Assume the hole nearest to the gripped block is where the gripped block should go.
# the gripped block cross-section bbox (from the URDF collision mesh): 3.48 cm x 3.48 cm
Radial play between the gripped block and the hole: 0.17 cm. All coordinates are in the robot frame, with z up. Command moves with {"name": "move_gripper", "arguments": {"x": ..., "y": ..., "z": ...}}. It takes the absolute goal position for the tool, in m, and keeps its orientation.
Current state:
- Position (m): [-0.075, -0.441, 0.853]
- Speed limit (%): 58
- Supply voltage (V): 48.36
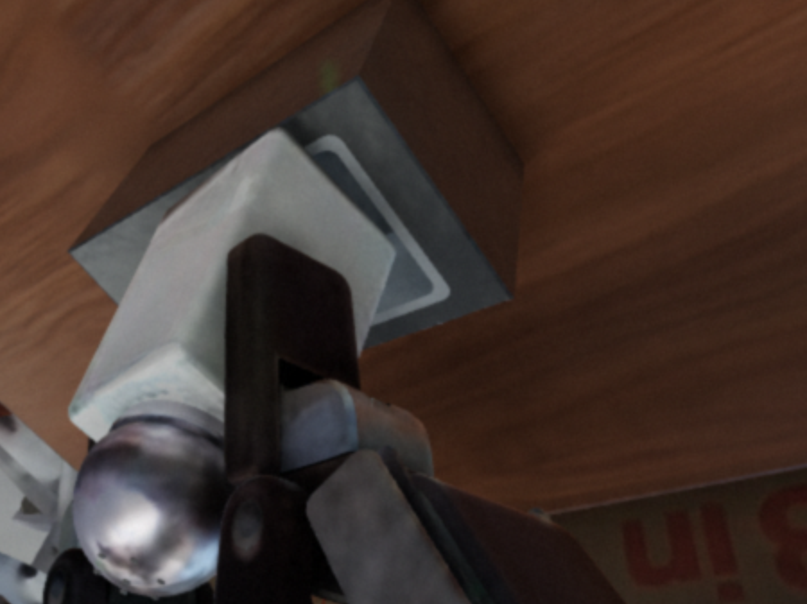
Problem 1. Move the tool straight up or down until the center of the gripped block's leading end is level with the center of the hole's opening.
{"name": "move_gripper", "arguments": {"x": -0.075, "y": -0.441, "z": 0.849}}
